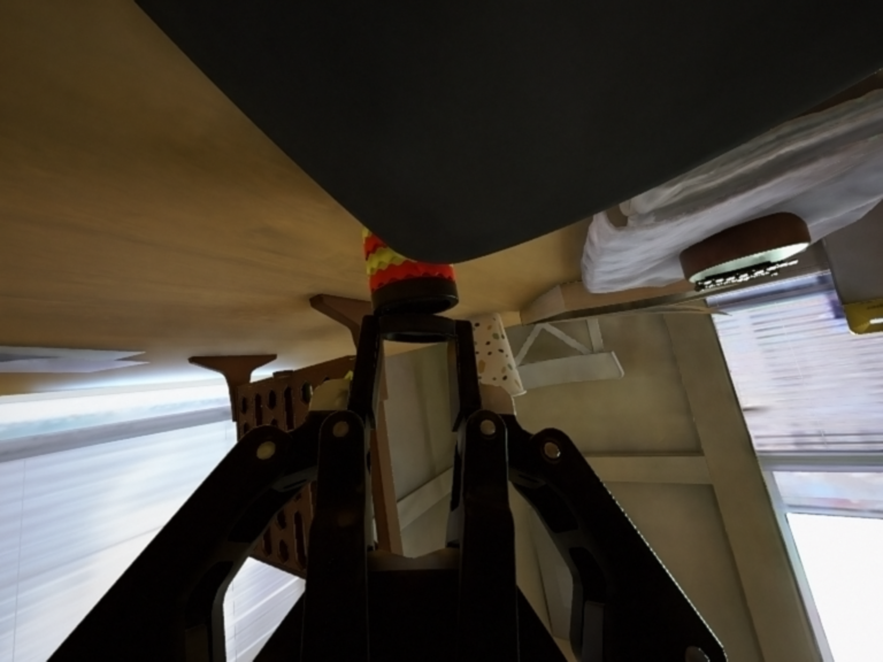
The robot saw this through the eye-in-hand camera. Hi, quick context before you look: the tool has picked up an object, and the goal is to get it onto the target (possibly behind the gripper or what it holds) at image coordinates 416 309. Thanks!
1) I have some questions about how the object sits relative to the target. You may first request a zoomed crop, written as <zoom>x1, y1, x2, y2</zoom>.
<zoom>350, 230, 510, 390</zoom>
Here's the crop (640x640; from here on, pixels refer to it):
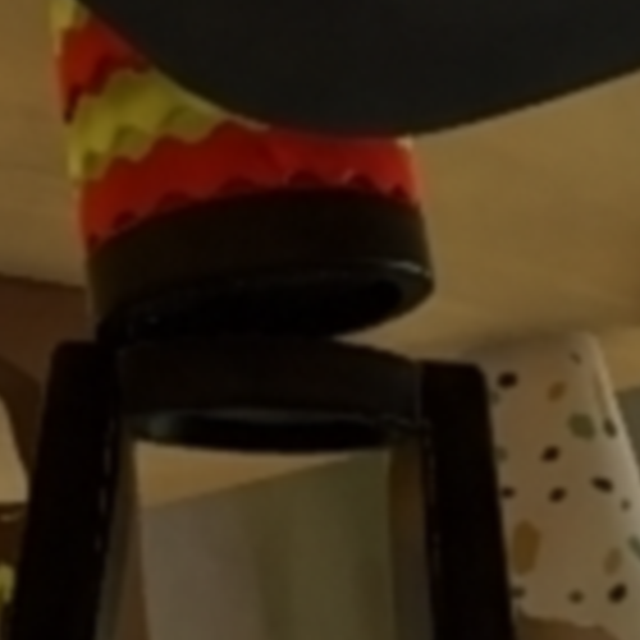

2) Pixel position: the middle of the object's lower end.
(269, 369)

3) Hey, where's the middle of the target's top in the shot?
(267, 317)

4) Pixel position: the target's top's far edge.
(272, 354)

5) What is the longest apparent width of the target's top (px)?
346

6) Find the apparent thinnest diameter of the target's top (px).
84

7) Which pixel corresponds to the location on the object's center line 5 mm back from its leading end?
(267, 420)

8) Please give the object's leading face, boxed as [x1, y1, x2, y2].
[109, 332, 425, 398]

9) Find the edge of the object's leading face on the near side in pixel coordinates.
(263, 333)

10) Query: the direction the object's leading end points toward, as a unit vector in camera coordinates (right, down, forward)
[0.02, -0.98, 0.17]

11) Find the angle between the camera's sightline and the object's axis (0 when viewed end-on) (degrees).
78.4

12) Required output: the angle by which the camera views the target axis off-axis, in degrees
76.2

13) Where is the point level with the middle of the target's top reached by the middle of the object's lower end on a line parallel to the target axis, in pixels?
(264, 336)

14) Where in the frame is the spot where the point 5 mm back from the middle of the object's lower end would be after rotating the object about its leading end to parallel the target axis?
(276, 419)

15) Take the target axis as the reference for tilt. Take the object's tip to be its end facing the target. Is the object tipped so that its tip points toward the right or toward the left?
Its tip points toward the right.

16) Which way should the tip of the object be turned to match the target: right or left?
Left

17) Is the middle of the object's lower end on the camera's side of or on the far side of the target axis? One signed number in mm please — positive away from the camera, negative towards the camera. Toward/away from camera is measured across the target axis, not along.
+7.4

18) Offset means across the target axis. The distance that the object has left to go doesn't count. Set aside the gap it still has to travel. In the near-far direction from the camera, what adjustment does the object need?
Move it nearer the camera.

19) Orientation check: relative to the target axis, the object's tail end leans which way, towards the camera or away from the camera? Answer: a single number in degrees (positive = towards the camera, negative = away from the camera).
+0.5
